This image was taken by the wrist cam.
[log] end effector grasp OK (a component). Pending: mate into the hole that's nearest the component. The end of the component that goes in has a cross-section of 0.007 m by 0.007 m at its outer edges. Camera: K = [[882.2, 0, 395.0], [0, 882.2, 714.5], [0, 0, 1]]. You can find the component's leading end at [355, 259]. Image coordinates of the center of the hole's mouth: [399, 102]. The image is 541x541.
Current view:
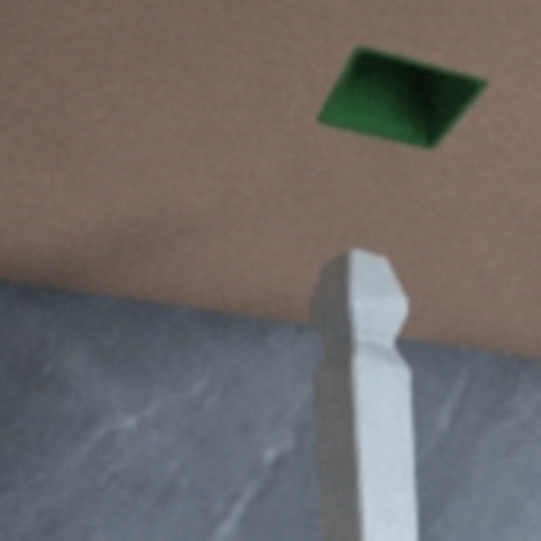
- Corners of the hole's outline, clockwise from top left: [361, 50], [482, 83], [430, 146], [322, 120]
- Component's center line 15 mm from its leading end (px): [363, 420]
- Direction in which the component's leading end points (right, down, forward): [-0.05, -0.99, -0.10]

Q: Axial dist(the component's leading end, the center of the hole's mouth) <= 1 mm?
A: No
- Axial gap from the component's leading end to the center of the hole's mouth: 12 mm
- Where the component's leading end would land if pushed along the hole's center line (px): [356, 130]

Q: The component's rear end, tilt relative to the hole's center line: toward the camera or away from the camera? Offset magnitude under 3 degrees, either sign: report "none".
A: none

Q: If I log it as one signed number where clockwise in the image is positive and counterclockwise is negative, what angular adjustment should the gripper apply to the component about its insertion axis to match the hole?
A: -17.5°

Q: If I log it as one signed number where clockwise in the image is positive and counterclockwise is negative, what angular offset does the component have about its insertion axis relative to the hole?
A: 17.5°

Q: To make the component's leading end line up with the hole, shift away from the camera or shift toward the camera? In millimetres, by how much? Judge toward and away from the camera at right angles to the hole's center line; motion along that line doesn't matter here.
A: 5 mm toward

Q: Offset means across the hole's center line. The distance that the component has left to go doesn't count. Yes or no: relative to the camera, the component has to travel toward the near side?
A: Yes
